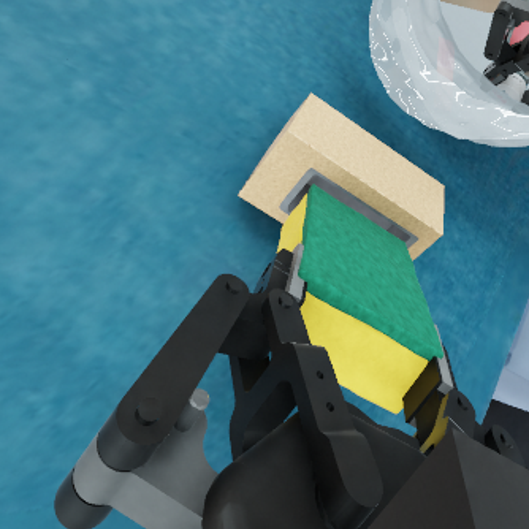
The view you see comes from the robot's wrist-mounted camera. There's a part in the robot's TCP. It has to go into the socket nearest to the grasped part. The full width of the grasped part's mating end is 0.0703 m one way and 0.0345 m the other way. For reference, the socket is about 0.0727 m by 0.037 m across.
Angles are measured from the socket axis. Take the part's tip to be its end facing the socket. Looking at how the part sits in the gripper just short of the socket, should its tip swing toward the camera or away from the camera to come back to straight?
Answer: Its tip should swing 21° toward the camera.
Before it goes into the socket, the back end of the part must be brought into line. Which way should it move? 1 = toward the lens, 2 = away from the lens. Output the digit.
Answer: 2
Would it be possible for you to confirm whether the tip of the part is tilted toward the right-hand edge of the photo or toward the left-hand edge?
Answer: It is tilted toward the left-hand edge.
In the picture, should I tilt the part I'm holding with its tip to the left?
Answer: No
